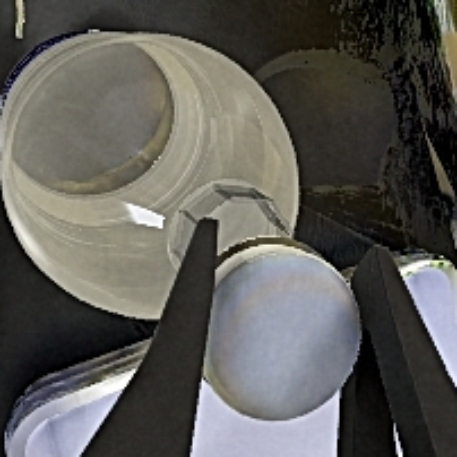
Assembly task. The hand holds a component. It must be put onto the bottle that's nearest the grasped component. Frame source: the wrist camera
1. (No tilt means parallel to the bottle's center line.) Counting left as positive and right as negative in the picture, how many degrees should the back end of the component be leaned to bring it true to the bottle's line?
-10°

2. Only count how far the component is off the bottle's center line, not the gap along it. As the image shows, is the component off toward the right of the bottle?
No

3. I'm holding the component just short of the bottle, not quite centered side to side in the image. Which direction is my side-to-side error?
Leftward.

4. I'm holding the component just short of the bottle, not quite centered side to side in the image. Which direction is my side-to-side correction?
Rightward.

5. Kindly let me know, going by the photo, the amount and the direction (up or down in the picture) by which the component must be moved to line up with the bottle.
Up, 9 mm

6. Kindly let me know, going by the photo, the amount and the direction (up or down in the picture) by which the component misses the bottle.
Down, 9 mm

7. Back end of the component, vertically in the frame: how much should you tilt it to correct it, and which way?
13°, down
